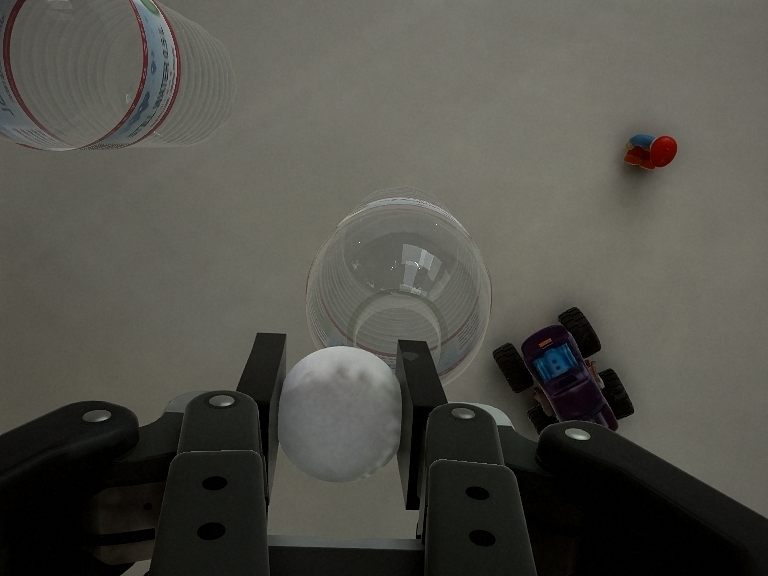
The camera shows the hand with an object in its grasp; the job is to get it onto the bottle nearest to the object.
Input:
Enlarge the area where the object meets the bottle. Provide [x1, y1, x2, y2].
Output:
[160, 170, 490, 500]
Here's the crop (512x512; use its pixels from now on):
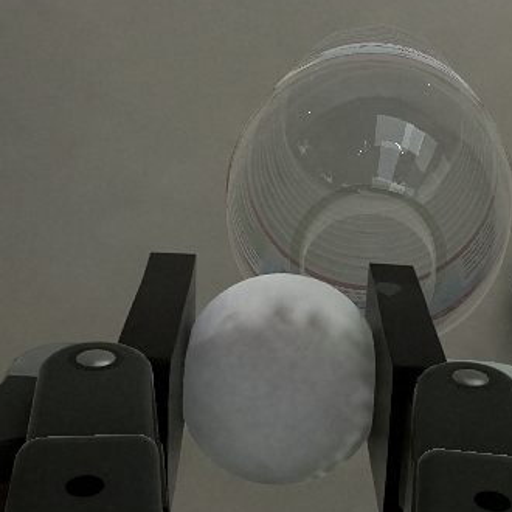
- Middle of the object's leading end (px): [281, 364]
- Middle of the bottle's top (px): [368, 278]
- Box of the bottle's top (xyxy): [299, 213, 435, 343]
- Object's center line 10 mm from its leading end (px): [281, 393]
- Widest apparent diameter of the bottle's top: 136 px
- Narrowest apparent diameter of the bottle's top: 128 px
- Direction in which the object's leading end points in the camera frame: [-0.06, -0.22, 0.97]
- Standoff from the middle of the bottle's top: 21.7 mm
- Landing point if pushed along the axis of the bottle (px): [292, 313]
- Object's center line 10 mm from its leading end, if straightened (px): [275, 393]
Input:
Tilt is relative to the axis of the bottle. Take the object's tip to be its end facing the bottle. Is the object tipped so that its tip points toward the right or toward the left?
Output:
Its tip points toward the left.
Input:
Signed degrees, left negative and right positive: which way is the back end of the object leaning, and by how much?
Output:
+5°
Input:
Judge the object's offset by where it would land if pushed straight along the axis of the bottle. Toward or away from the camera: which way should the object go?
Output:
Toward the camera
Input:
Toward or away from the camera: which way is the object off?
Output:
Away from the camera
